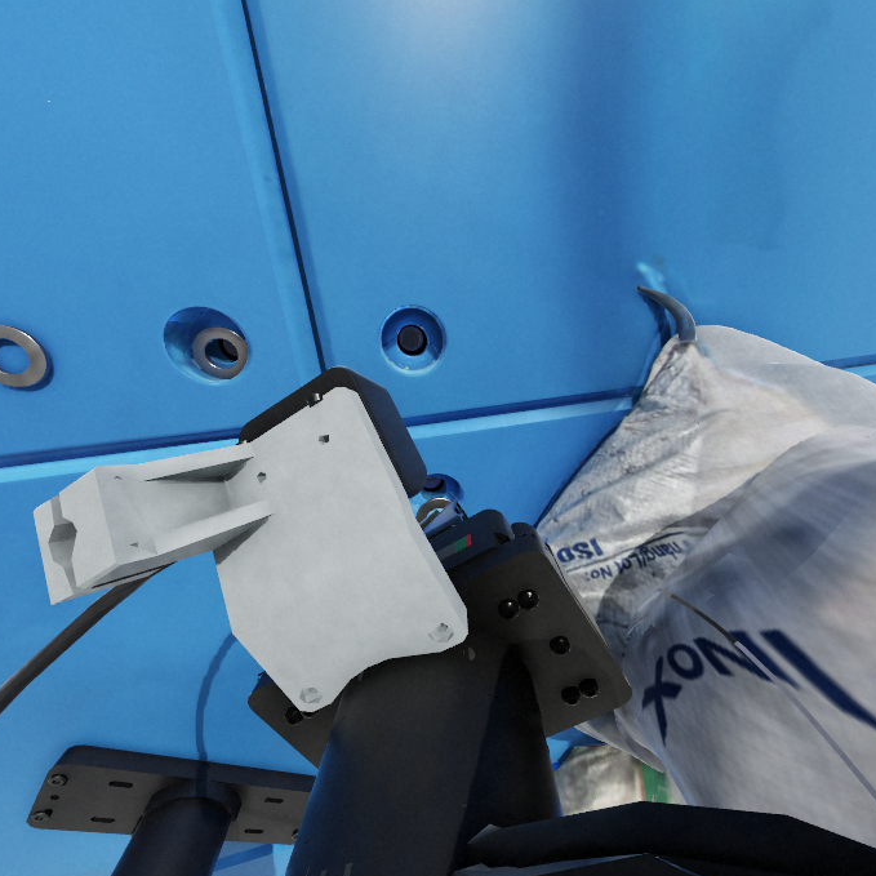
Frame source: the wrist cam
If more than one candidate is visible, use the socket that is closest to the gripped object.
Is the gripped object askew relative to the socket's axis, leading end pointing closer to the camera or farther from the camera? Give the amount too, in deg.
farther, 10°
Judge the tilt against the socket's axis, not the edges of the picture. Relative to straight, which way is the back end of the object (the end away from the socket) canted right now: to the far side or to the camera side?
Camera side
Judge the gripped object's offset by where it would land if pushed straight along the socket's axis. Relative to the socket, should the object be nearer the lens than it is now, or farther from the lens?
Nearer
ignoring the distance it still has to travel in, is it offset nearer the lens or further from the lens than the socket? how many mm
further from the lens, 1.7 mm
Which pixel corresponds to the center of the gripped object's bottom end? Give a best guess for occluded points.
[439, 519]
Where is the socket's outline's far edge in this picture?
[440, 524]
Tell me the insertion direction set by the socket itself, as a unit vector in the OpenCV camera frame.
[-0.17, -0.26, 0.95]
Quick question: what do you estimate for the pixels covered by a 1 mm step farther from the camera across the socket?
1.3
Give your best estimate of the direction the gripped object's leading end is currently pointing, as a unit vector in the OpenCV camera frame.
[-0.09, -0.11, 0.99]
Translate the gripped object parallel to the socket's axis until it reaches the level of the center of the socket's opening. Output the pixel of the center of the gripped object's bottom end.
[435, 501]
